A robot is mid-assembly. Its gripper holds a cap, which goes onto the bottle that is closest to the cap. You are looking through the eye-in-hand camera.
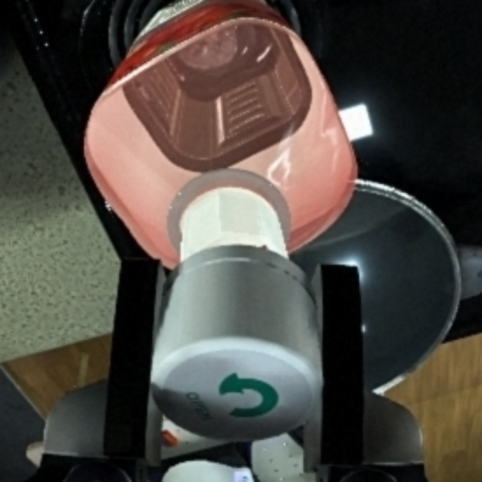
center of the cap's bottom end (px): (238, 306)
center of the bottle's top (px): (234, 278)
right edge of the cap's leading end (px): (316, 303)
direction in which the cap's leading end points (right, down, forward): [0.00, -0.71, 0.71]
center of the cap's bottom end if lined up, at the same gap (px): (238, 321)
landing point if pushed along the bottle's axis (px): (234, 264)
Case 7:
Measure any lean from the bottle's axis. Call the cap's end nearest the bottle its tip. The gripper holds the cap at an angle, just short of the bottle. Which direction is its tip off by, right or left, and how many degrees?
Right, 4 degrees
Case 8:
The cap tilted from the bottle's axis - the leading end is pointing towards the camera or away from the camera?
towards
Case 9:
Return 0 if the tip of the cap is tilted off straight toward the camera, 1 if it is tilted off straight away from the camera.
0
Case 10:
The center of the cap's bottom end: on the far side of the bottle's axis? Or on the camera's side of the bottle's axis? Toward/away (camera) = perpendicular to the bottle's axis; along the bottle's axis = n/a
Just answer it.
camera's side
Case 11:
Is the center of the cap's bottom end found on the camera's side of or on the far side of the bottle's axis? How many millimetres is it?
camera's side, 4 mm
